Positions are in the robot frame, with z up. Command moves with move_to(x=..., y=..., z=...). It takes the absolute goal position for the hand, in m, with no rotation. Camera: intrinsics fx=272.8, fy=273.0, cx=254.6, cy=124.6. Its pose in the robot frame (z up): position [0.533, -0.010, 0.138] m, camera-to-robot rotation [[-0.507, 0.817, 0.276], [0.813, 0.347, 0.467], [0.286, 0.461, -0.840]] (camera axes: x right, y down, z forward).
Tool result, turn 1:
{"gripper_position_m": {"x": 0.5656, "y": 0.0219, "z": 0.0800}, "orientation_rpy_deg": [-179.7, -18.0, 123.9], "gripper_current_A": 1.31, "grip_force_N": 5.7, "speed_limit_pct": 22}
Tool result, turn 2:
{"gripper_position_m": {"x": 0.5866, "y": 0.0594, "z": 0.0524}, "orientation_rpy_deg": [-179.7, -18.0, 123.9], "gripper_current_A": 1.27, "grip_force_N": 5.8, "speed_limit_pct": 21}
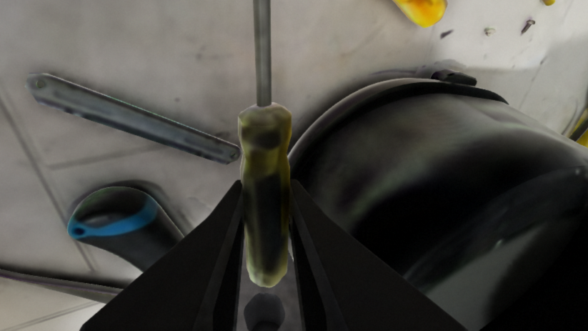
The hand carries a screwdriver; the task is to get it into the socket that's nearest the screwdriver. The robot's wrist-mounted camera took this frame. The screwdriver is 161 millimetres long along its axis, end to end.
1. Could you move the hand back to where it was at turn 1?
move_to(x=0.5656, y=0.0219, z=0.0800)
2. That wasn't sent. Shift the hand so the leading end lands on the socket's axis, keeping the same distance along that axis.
move_to(x=0.5876, y=0.0579, z=0.0502)
